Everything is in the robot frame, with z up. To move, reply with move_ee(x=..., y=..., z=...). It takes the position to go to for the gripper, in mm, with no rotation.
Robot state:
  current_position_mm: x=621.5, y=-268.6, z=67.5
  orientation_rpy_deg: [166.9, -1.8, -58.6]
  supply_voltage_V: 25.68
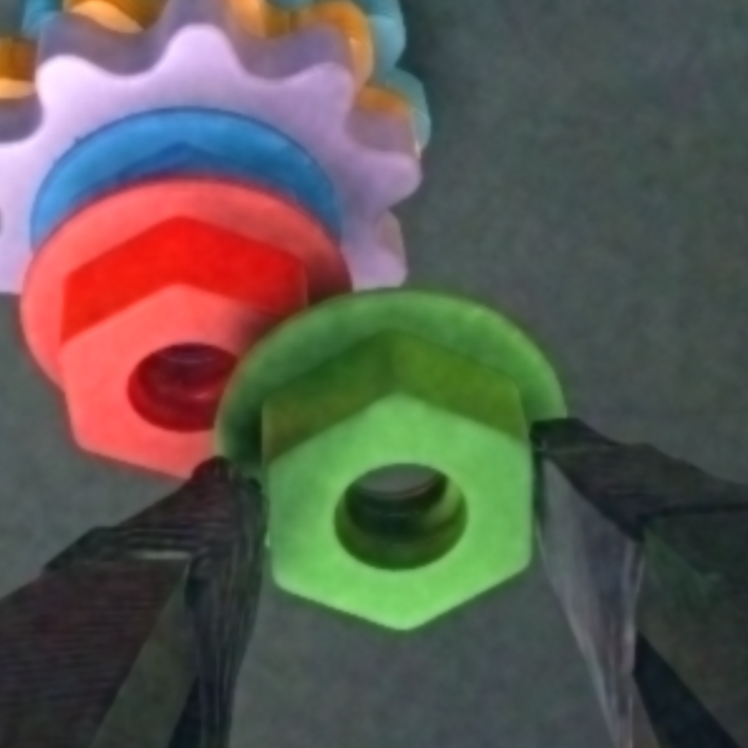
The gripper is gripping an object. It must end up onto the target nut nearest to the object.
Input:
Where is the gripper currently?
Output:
x=621.5, y=-268.6, z=67.5
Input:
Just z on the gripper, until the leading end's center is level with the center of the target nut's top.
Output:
move_ee(x=621.5, y=-268.6, z=62.8)
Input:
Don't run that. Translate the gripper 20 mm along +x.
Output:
move_ee(x=641.5, y=-268.6, z=67.5)
